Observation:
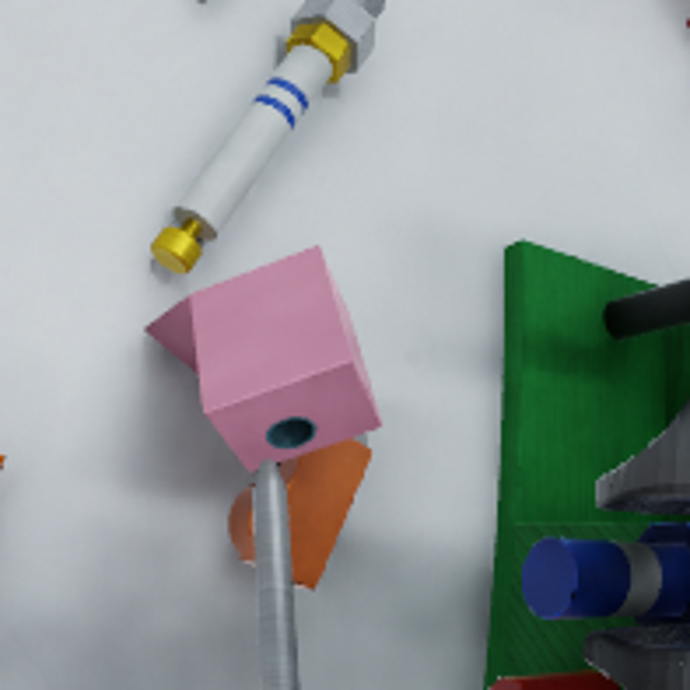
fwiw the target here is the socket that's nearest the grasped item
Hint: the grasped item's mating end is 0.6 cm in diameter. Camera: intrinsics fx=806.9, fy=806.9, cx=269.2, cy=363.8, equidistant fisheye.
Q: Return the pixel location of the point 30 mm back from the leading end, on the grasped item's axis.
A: (276, 621)
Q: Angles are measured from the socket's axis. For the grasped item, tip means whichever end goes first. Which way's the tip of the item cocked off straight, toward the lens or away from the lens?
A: Toward
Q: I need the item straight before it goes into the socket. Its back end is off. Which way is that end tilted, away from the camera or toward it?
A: Away from the camera.
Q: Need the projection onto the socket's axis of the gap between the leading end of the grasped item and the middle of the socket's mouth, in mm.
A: 9.3 mm
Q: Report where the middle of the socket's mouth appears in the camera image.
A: (291, 433)
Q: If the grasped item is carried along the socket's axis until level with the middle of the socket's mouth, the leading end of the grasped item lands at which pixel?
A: (260, 421)
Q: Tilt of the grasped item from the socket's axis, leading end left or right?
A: right
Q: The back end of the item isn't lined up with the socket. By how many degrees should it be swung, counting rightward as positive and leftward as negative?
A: +6°
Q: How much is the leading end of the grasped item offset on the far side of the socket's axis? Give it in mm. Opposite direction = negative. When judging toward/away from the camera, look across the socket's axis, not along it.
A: -5.4
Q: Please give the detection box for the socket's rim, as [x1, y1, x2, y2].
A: [269, 419, 313, 446]
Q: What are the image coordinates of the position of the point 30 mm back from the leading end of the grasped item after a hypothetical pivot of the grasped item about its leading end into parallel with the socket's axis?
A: (294, 614)
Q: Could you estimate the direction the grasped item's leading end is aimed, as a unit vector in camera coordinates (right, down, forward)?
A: [-0.05, -0.79, 0.62]
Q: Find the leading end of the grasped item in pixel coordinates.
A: (267, 462)
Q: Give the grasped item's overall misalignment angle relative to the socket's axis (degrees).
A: 7°
